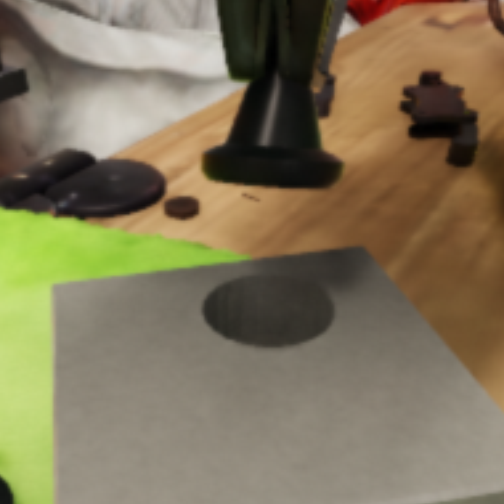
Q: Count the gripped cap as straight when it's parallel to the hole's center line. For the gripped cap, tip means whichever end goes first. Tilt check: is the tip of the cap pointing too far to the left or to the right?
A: left
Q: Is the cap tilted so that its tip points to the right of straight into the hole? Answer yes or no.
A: no
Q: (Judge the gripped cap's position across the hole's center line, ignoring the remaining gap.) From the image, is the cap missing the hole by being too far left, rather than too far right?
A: Yes
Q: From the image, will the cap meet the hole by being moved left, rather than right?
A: No
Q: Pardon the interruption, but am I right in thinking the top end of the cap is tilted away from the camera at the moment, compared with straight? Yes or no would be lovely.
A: Yes
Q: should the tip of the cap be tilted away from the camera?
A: yes
